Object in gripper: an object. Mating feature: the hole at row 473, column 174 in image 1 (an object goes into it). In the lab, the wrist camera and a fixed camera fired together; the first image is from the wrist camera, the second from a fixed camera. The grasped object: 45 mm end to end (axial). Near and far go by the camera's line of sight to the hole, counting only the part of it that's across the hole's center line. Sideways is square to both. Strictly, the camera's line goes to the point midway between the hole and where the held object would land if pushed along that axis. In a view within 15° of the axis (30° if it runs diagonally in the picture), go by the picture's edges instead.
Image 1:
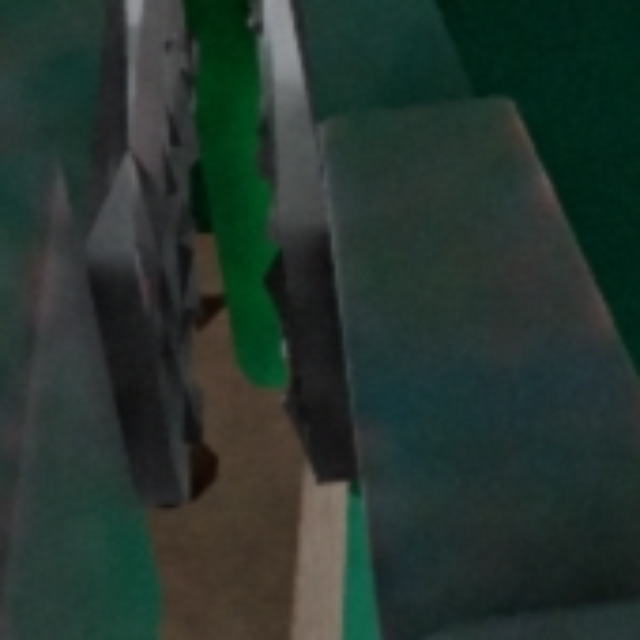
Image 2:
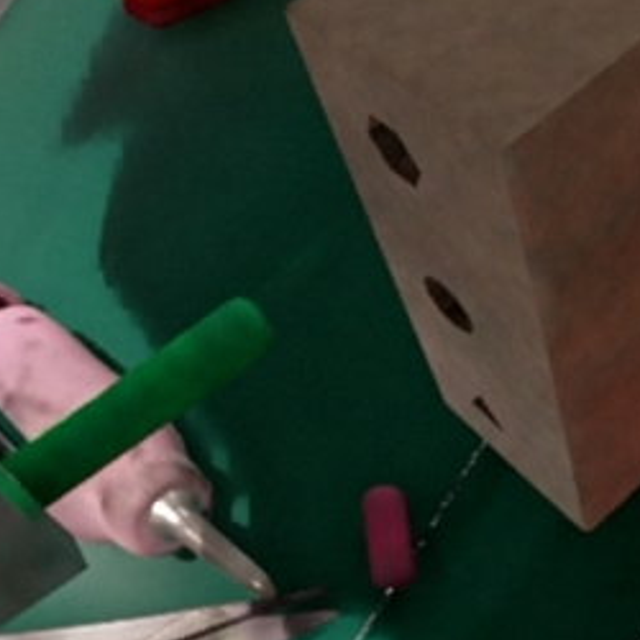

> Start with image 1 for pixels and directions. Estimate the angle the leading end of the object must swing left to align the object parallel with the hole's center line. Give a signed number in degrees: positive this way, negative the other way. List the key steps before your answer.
Leading end at [282, 368]
30 mm back along its center line: [230, 27]
If it were straight, that would be at [235, 21]
The difference has a component of 6.5 px left
At about 15.83 px/mm, that's 6.5 / 15.83 = 0.4 mm
Its rear end leans asin(0.4 / 30) = 1° that way, so its leading end points right
=> 1
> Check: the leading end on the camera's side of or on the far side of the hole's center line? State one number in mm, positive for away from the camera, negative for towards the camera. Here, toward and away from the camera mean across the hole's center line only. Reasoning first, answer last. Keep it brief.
Image 1: leading end at [282, 368], hole at [174, 473]
Image 2: leading end at [262, 316], hole at [448, 305]
Let g be the gap along the axis, d the offset away from image 1's camera, and s the offset to the right in image 1
s ≈ 9.5 mm
In image 1 it looks 5.6 mm out along the axis: 0.69 g + 0.72 d - 0.04 s = 5.6
In image 2 it looks 14.1 mm out along the axis: 0.97 g + 0.17 d + 0.19 s = 14.1
Solving: g = 13.5 mm, d = -4.6 mm
=> -4.6
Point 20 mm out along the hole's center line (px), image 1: [137, 285]
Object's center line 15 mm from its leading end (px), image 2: [131, 409]
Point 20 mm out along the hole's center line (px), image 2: [272, 442]
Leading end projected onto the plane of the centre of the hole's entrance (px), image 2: [375, 232]
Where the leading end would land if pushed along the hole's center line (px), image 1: [299, 493]
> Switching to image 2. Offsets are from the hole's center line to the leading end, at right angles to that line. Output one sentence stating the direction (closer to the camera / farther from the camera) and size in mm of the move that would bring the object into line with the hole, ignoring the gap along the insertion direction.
Move it 4.6 mm closer to the camera.
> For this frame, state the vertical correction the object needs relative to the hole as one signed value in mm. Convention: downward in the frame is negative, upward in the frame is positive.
-9.6 mm
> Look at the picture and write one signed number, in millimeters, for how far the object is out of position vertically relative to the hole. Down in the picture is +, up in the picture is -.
-9.6 mm
